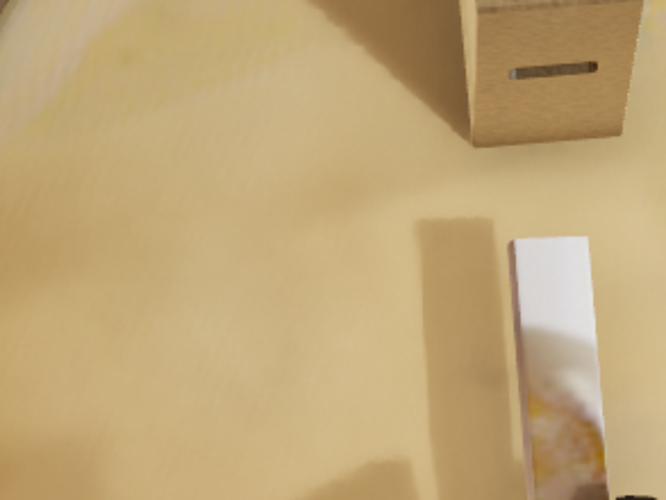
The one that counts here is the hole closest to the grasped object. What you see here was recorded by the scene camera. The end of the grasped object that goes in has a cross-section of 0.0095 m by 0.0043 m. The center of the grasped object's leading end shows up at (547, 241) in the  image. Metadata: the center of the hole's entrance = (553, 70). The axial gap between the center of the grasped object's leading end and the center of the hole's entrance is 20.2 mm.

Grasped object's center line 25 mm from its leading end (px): (565, 447)
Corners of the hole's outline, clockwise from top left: (508, 68), (598, 60), (596, 72), (508, 80)
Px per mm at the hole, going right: 8.3
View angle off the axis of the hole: 75°
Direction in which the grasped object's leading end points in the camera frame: [-0.08, -0.96, 0.26]
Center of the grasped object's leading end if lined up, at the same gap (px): (568, 234)
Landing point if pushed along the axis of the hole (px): (532, 78)
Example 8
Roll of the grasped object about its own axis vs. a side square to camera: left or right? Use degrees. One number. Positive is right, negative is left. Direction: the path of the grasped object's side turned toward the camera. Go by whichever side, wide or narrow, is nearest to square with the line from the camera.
13
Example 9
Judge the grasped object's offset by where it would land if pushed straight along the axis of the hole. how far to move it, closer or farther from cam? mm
closer, 3 mm
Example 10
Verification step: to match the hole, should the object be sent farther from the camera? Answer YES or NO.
NO
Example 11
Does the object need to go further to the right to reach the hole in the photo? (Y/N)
Y
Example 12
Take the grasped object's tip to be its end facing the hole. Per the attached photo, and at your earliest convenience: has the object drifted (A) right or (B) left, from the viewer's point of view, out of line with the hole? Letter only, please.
B
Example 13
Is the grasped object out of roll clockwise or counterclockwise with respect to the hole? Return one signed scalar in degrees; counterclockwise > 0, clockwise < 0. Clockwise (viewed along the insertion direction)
-11
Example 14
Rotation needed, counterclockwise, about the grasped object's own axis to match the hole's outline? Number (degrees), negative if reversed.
11
